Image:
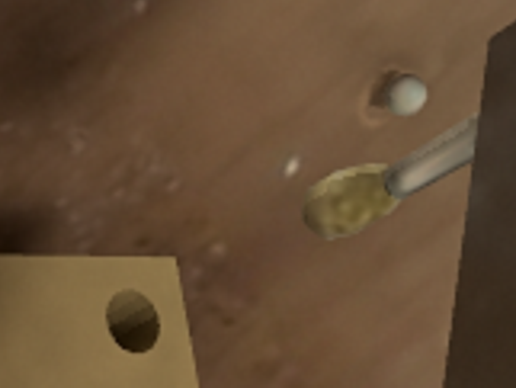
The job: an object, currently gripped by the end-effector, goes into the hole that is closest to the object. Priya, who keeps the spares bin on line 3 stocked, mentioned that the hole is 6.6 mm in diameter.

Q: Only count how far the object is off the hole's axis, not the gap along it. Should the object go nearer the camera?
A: No
